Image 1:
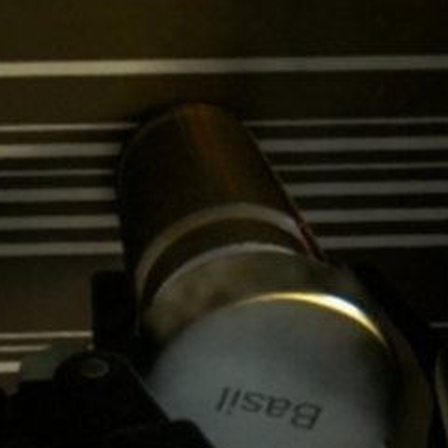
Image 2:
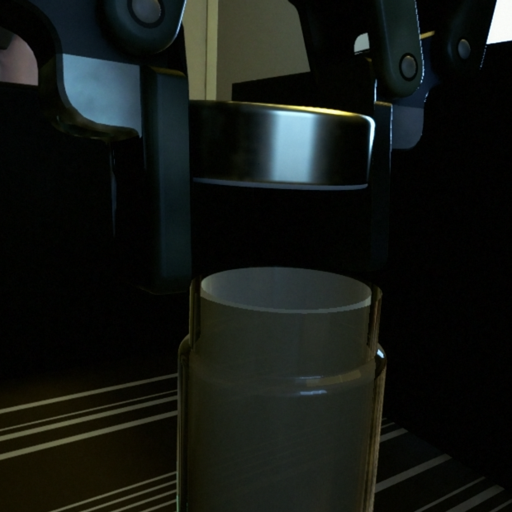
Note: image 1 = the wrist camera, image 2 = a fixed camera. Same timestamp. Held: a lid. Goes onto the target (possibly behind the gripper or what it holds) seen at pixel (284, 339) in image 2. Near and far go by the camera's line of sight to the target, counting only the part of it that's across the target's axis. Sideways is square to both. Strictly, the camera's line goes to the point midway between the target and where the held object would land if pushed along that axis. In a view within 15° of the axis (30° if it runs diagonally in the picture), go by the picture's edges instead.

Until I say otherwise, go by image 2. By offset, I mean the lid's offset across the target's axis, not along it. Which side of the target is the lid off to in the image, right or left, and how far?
Left, 6.2 mm

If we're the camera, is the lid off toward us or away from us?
away from us

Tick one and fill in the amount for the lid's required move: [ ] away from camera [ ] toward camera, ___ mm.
Toward camera, 4.7 mm
